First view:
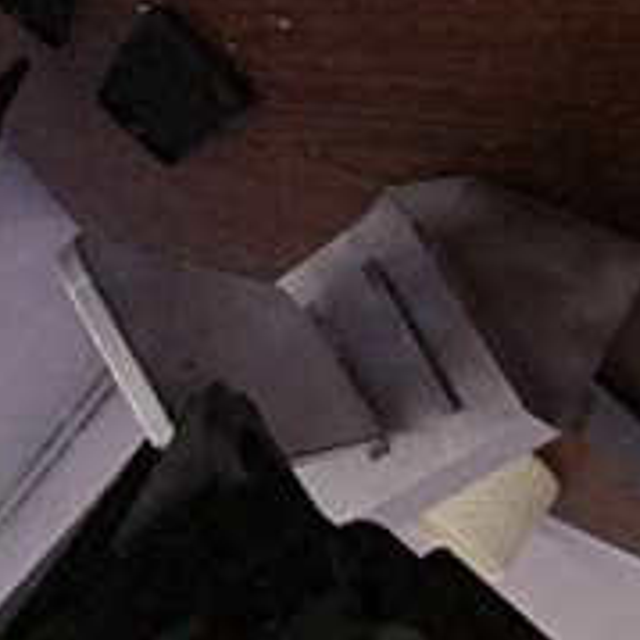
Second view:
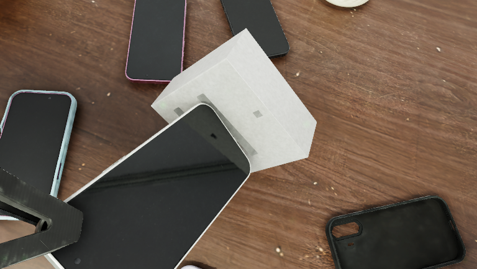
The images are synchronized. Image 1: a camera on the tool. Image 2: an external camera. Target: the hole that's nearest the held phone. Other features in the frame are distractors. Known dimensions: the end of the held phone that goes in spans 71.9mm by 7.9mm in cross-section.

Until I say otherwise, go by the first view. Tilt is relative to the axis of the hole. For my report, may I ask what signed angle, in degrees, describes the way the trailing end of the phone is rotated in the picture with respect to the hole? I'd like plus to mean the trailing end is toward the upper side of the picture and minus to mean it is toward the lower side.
-7.1°

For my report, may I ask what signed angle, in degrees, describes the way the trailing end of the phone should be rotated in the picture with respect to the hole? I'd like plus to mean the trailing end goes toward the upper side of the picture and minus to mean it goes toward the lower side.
+7.1°

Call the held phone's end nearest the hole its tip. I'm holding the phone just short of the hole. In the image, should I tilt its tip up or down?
Down

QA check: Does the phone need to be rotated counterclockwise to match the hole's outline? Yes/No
No

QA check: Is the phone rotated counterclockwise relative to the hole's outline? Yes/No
Yes

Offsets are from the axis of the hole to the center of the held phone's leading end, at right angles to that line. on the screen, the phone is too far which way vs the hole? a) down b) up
b

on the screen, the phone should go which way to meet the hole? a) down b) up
a

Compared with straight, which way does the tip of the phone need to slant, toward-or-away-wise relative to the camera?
Toward the camera

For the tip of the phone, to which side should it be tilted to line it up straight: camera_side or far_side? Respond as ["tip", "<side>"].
["tip", "camera_side"]

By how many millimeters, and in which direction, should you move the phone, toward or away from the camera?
3 mm toward the camera
